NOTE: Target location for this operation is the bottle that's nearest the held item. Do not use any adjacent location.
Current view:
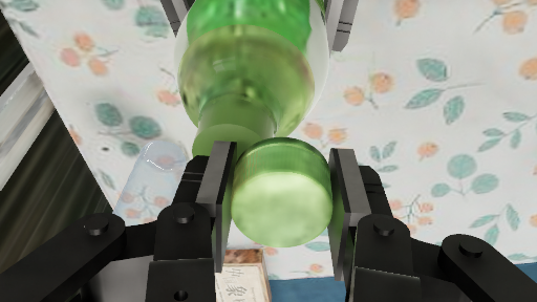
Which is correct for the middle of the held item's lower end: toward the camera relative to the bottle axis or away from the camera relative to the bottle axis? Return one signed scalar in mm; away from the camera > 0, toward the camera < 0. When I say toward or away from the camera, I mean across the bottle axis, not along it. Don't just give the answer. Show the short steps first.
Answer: Leading end at (282, 177), bottle at (231, 155)
Gap along the axis ≈ 4.6 mm
Pushed straight on, it lands at (282, 167)
Its miss has a component of 3.0 px away from the camera
Scale that way ≈ 2.34 px/mm
Offset = 3.0 / 2.34 = 1.3 mm
Answer: 1.3

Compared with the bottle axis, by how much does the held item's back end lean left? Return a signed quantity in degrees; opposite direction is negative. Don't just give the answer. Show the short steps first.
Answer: Leading end at (282, 177)
10 mm back along its center line: (281, 197)
If it were straight, that would be at (279, 199)
The difference has a component of 1.4 px right
At about 3.35 px/mm, that's 1.4 / 3.35 = 0.4 mm
Its back end leans asin(0.4 / 10) = 2° that way, so its leading end points left
Answer: -2

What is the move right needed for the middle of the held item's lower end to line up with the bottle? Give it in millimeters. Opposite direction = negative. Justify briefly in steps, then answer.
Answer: Leading end at (282, 177), bottle at (231, 155)
Gap along the axis ≈ 4.6 mm
Pushed straight on, it lands at (282, 167)
Its miss has a component of 53.2 px right
Scale that way ≈ 3.12 px/mm
Offset = 53.2 / 3.12 = 17.1 mm
Answer: -17.1

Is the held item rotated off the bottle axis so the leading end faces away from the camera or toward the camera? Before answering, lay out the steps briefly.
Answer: If it were straight, the held item would be seen about 43° from end-on
It's seen about 37° from end-on
Its back end leans 43 - 37 = 6° toward the camera, so its leading end points away from the camera
Answer: away
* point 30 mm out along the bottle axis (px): (214, 226)
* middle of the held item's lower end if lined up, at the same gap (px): (228, 165)
